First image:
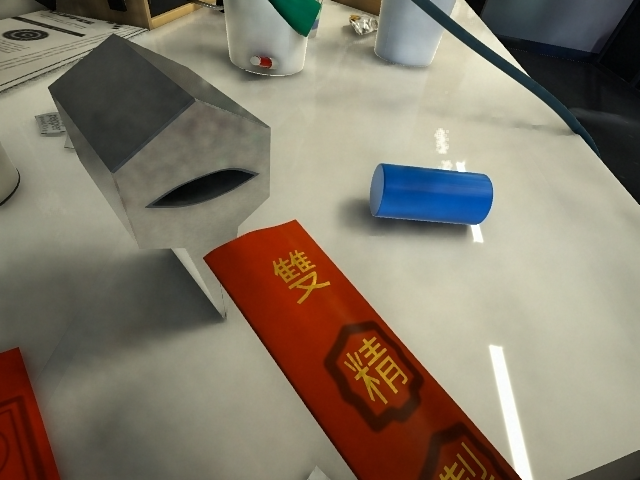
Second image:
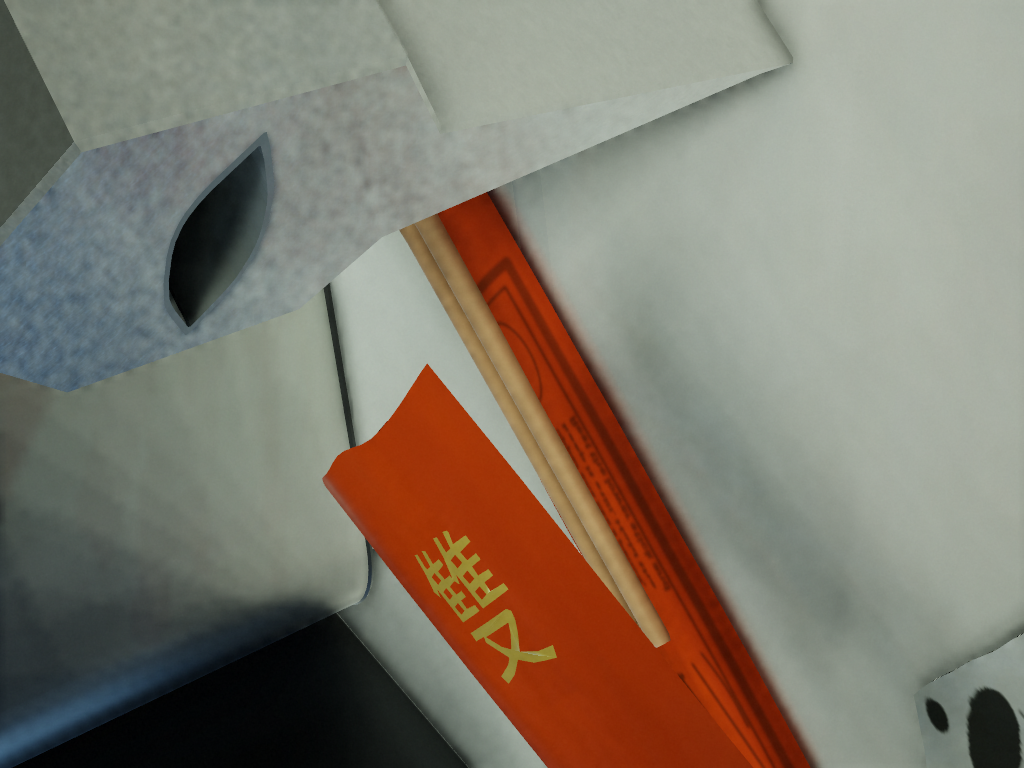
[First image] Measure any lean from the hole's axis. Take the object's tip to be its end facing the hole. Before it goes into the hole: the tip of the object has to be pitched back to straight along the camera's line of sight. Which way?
Away from the lens
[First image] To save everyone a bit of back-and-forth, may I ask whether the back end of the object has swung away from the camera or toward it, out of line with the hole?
Away
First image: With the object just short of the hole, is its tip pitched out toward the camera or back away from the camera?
Out toward the camera
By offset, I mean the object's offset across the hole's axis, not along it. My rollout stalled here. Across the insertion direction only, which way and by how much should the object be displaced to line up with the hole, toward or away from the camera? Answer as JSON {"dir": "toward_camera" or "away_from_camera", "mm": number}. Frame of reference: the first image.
{"dir": "toward_camera", "mm": 3.8}
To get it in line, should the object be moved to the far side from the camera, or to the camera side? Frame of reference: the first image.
To the camera side, 3.8 mm.
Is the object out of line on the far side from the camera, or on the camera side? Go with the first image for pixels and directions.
On the far side from the camera, 3.8 mm.
